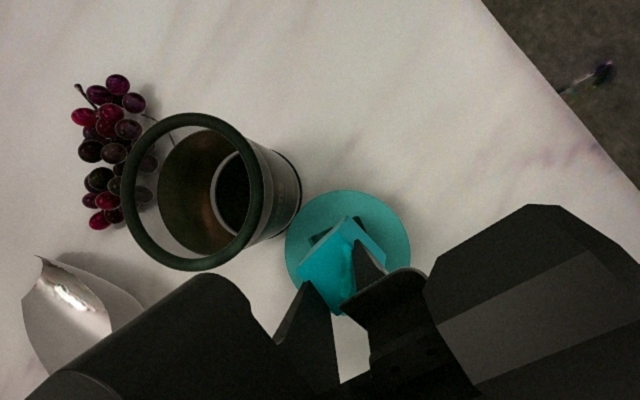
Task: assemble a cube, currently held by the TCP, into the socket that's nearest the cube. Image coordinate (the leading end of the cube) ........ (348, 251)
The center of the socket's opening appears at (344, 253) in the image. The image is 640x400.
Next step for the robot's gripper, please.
Swing the cube's back end 6.6° right and 8.1° up in the image, pivoting on its leading end. Roll it 17.9° clockwise, as seen from its back end. Shift the cube 3.4 mm left and 3.0 mm down in the image. Then slide it straight in.

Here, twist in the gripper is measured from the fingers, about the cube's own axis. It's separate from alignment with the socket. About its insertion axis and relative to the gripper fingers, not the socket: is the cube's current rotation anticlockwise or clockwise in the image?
anticlockwise

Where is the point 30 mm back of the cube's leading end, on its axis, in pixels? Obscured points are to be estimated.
(337, 267)

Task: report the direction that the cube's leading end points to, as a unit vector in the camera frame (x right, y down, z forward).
[0.30, -0.15, 0.94]

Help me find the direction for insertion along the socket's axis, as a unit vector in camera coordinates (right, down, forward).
[0.20, -0.01, 0.98]

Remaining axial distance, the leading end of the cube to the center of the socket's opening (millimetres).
Hard to tell when looking along the axis: roughly 2 to 24 mm. A look from the side would settle it.

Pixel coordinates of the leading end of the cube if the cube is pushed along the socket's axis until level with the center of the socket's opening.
(349, 249)

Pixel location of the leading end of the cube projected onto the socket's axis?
(343, 255)

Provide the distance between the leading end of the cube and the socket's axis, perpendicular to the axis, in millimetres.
4.5 mm
